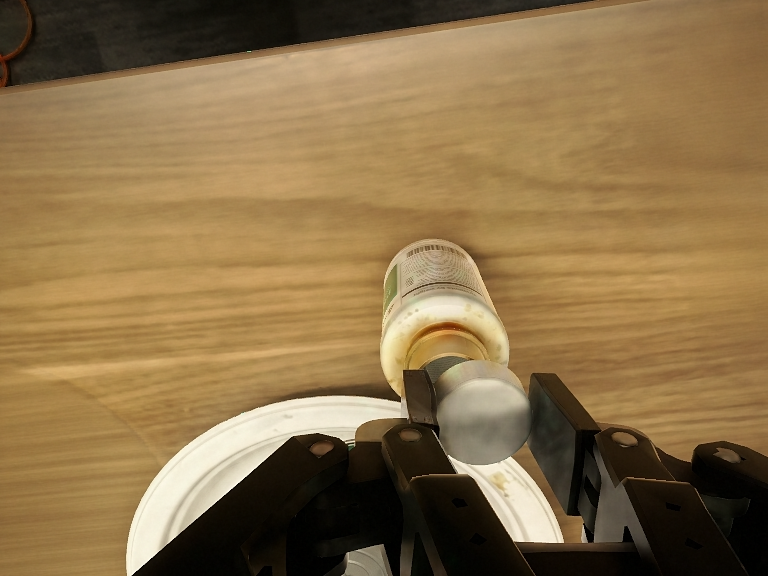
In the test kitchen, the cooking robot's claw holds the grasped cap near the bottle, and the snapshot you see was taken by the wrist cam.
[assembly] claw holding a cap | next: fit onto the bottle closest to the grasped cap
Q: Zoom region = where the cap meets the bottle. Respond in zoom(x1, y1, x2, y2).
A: zoom(350, 290, 580, 520)
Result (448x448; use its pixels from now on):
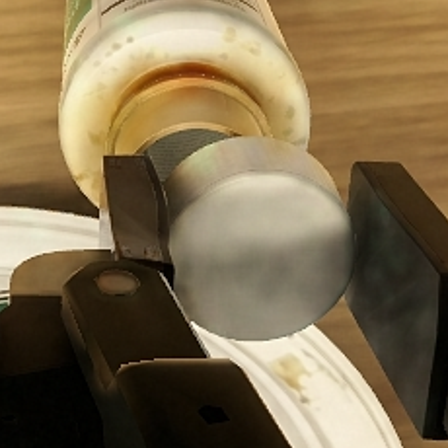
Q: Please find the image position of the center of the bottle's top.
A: (195, 189)
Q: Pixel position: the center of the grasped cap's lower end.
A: (244, 221)
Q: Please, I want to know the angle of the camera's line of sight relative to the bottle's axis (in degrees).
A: 29°
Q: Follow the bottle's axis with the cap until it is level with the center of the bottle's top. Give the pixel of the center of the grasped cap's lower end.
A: (240, 201)
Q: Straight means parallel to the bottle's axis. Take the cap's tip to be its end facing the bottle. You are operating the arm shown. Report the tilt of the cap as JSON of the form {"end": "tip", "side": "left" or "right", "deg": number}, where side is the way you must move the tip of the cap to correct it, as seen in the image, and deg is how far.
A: {"end": "tip", "side": "right", "deg": 4}
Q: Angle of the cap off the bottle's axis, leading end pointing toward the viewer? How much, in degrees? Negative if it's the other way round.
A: -1
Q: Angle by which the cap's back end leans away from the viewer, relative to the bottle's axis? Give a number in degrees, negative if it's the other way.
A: -1
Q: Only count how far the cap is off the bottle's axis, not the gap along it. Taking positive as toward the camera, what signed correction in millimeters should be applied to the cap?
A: +3.4 mm
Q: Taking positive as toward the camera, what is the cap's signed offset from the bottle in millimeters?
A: -3.4 mm
